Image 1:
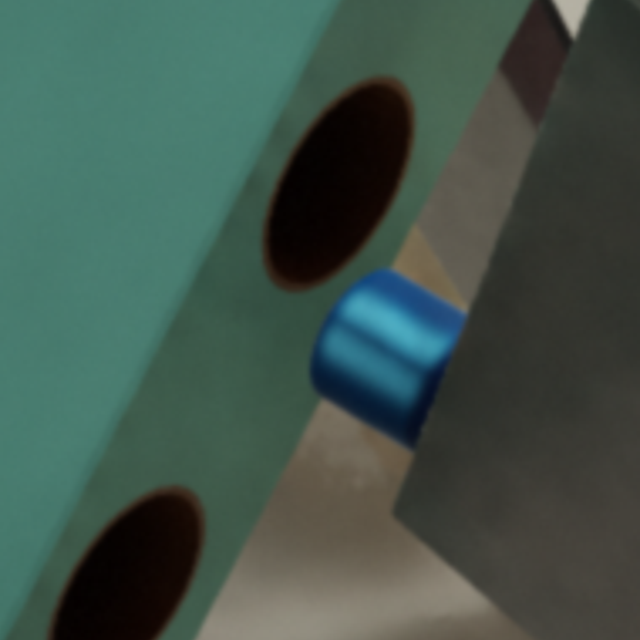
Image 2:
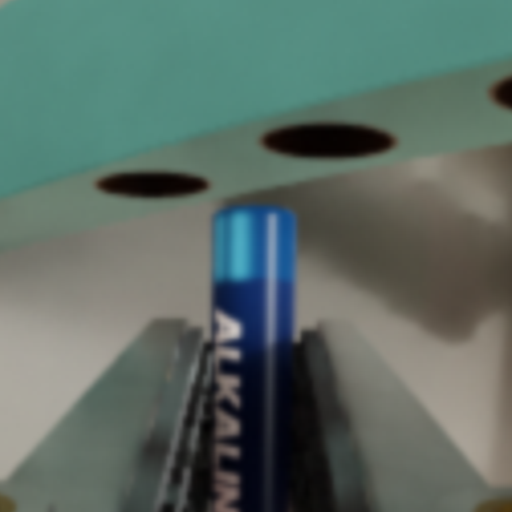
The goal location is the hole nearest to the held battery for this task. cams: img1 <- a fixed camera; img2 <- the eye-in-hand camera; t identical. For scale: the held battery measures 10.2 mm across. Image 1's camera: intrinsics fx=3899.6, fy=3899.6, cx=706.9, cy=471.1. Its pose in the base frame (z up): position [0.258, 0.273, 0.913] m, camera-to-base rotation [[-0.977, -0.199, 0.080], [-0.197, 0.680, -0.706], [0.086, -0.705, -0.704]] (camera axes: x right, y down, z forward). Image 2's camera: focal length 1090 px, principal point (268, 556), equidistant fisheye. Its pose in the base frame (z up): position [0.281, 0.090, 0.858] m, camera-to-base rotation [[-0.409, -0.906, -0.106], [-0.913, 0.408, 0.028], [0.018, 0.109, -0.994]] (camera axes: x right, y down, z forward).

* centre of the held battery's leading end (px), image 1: (351, 329)
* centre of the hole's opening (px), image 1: (340, 184)
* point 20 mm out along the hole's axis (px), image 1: (561, 309)
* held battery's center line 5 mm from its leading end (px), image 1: (406, 363)
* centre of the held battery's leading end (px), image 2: (254, 211)
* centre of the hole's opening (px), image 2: (328, 142)
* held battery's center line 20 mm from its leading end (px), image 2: (252, 370)
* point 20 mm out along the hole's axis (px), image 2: (328, 300)
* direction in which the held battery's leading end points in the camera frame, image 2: [0.01, -0.99, -0.12]
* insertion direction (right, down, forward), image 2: [0.01, -0.99, -0.11]
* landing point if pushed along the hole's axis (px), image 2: (255, 146)
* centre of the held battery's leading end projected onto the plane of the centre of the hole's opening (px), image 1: (259, 276)

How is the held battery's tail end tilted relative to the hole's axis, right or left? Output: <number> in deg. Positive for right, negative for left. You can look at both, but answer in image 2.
0

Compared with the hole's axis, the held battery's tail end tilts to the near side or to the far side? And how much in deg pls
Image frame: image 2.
1° to the far side

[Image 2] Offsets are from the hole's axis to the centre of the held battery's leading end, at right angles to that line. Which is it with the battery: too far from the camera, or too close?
Too far from the camera, 2.5 mm.

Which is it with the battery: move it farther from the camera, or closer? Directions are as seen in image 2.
Move it closer to the camera, 2.5 mm.

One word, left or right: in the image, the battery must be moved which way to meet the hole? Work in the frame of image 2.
right

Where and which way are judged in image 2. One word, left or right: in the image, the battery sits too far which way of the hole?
left

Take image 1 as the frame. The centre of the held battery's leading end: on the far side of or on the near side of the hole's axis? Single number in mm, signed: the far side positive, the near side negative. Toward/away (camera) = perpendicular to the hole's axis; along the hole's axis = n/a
-3.7

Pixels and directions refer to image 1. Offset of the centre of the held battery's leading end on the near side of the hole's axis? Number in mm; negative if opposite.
3.7
